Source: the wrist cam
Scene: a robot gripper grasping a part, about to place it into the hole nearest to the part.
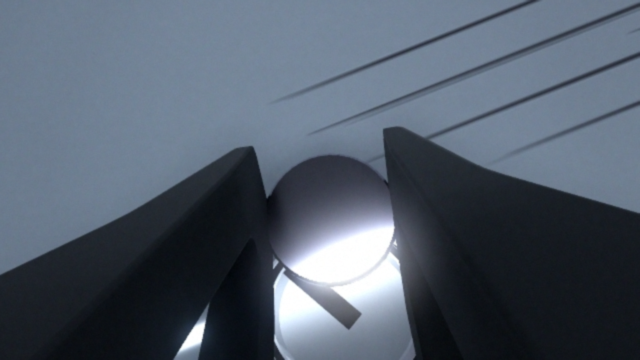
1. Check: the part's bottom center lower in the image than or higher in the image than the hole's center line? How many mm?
12.7 mm higher

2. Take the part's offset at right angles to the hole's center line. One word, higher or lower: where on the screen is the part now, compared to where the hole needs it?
higher

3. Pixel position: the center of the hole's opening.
[342, 309]

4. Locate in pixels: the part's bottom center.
[331, 221]

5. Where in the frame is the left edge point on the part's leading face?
[266, 223]

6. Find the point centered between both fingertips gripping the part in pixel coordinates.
[324, 175]

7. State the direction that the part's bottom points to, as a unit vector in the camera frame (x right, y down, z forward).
[0.11, 0.28, 0.95]

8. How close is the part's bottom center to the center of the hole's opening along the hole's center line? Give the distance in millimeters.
Hard to tell from nearly end-on: roughly 2 to 13 mm. A side view would settle it.

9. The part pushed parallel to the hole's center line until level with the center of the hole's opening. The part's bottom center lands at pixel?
[334, 228]

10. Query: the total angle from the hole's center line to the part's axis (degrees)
0.1
